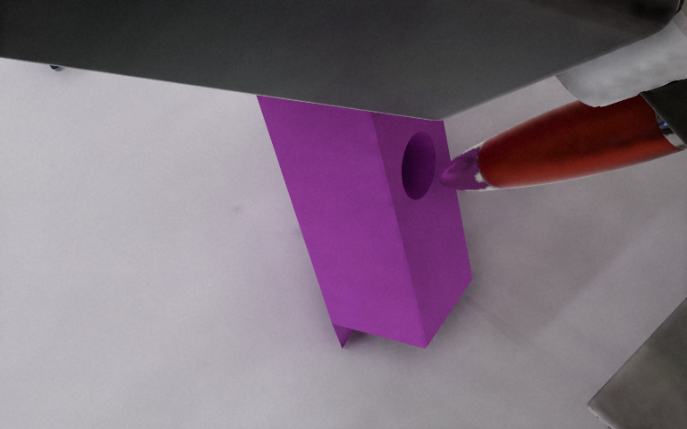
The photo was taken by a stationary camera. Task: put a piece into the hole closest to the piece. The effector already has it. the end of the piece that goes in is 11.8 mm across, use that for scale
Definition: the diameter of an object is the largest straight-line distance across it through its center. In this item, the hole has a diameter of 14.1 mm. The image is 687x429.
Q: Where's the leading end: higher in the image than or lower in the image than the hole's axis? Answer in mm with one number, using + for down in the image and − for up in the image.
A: 2.0
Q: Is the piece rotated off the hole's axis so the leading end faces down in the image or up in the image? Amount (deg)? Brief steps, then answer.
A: Leading end at (444, 178)
30 mm back along its center line: (556, 146)
If it were straight, that would be at (587, 196)
The difference has a component of 44.3 px up in the image
At about 5.53 px/mm, that's 44.3 / 5.53 = 8.0 mm
Its tail end leans asin(8.0 / 30) = 15° that way, so its leading end points down in the image
Answer: down, 15°
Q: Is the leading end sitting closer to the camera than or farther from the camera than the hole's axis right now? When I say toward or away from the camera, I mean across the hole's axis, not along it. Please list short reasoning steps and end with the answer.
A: Leading end at (444, 178), hole at (419, 165)
Gap along the axis ≈ 2.9 mm
Pushed straight in, it lands at (432, 177)
Its miss has a component of 14.3 px farther from the camera
Scale that way ≈ 2.3 px/mm
Offset = 14.3 / 2.3 = 6.2 mm
Answer: farther
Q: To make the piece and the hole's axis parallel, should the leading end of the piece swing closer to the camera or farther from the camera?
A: closer
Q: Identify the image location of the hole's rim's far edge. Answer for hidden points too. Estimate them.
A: (435, 167)
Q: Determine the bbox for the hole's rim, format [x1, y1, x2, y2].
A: [401, 131, 435, 199]
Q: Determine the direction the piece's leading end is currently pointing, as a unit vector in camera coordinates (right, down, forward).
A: [-0.55, 0.15, 0.82]
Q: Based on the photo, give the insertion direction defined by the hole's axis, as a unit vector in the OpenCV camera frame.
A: [-0.82, -0.13, 0.56]
